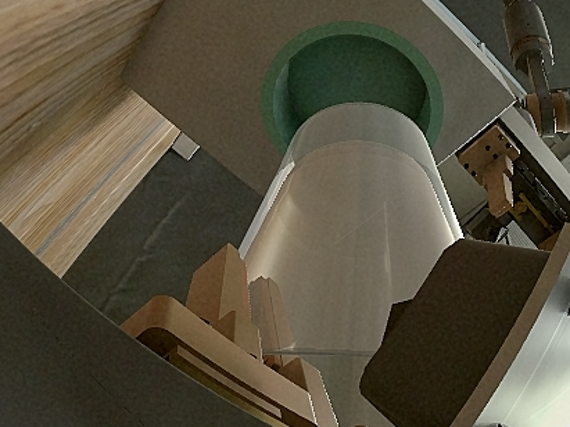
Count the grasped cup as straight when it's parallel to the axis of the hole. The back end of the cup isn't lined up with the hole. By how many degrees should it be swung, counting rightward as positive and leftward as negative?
-5.3°
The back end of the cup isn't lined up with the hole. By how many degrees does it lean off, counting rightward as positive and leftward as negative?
+5.3°
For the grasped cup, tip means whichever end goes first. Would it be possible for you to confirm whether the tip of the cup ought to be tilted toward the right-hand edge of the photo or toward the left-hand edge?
It ought to be tilted toward the right-hand edge.
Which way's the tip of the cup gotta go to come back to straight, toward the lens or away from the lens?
Away
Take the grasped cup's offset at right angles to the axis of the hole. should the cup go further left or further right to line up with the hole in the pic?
further left
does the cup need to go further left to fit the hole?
yes
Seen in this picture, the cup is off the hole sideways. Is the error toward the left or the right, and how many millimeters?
Toward the right, 7.4 mm
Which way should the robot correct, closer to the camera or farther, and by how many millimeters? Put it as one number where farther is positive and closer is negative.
-15.4 mm
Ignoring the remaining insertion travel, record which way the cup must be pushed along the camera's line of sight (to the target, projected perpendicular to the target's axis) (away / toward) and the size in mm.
Toward, 15.4 mm
